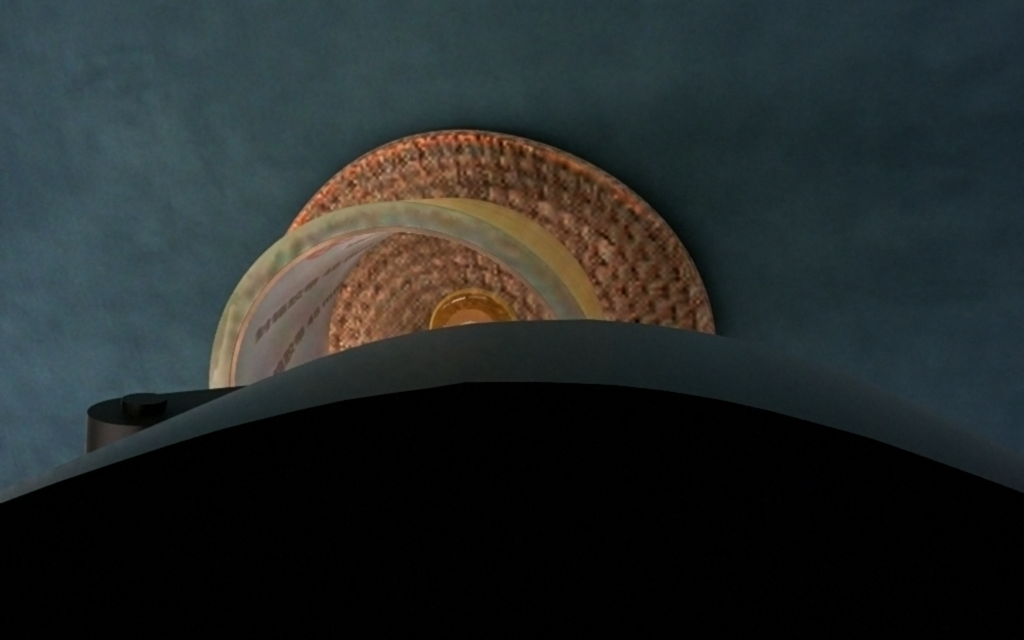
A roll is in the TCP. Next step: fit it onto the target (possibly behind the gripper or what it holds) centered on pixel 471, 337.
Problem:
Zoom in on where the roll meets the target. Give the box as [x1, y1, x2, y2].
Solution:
[120, 60, 610, 550]
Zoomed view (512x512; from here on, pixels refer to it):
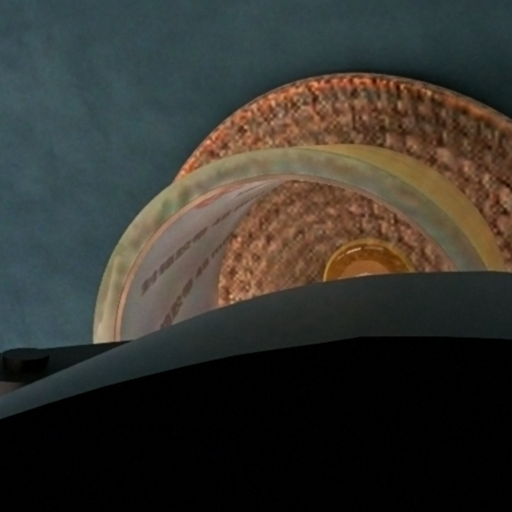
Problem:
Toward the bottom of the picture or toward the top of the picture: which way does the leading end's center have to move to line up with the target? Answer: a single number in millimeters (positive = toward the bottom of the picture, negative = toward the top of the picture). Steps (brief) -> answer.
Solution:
Leading end at (349, 305), target at (367, 289)
Gap along the axis ≈ 17.1 mm
Pushed straight on, it lands at (366, 289)
Its miss has a component of 0.1 px toward the bottom of the picture
Scale that way ≈ 3.17 px/mm
Offset = 0.1 / 3.17 = 0.0 mm
Answer: 0.0
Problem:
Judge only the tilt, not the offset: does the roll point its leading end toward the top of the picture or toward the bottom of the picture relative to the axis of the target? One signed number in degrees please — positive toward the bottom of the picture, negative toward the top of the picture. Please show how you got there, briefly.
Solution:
Leading end at (349, 305)
10 mm back along its center line: (341, 314)
If it were straight, that would be at (338, 315)
The difference has a component of 1.4 px toward the top of the picture
At about 3.58 px/mm, that's 1.4 / 3.58 = 0.4 mm
Its tail end leans asin(0.4 / 10) = 2° that way, so its leading end points toward the bottom of the picture
Answer: +2
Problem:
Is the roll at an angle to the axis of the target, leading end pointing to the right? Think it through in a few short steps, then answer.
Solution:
Leading end at (349, 305)
10 mm back along its center line: (341, 314)
If it were straight, that would be at (338, 315)
The difference has a component of 3.0 px to the right
At about 3.59 px/mm, that's 3.0 / 3.59 = 0.8 mm
Its tail end leans asin(0.8 / 10) = 5° that way, so its leading end points to the left
Answer: No
